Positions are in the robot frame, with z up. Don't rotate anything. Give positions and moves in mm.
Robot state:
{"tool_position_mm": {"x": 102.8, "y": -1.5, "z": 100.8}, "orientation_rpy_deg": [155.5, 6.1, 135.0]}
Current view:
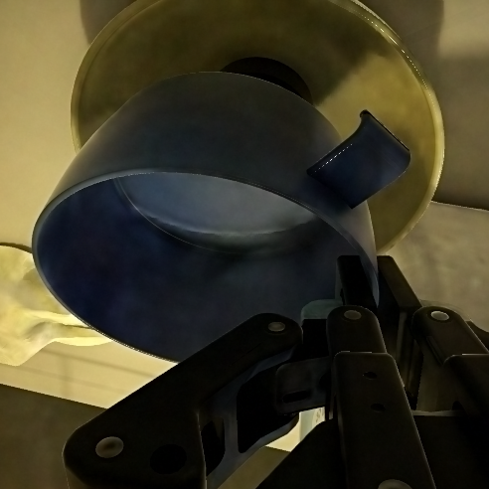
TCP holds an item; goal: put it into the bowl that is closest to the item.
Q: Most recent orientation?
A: [155.5, 6.1, 135.0]
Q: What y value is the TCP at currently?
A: -1.5 mm
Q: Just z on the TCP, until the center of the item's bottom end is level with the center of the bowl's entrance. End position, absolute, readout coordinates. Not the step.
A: {"x": 102.8, "y": -1.5, "z": 91.4}
